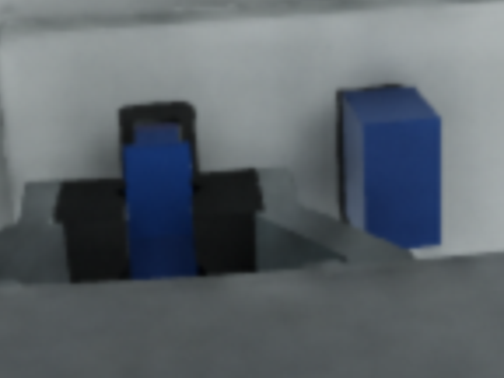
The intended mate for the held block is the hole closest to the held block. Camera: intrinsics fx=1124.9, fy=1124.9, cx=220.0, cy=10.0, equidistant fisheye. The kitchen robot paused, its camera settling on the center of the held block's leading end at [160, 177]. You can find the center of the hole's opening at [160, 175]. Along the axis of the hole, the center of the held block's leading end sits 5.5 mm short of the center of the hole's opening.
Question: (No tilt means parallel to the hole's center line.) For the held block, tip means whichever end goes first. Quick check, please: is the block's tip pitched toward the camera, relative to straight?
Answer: Yes
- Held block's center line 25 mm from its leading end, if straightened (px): [165, 242]
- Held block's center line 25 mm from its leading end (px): [163, 260]
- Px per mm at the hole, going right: 6.2
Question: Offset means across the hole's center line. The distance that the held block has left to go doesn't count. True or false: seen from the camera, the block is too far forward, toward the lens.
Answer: True
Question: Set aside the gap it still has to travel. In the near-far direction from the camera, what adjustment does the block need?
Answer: Move it farther from the camera.
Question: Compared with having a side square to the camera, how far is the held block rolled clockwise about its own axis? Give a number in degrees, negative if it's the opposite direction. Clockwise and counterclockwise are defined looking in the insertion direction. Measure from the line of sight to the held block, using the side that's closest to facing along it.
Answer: -2
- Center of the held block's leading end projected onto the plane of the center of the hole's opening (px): [159, 165]
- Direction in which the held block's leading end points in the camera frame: [-0.06, -0.32, 0.94]
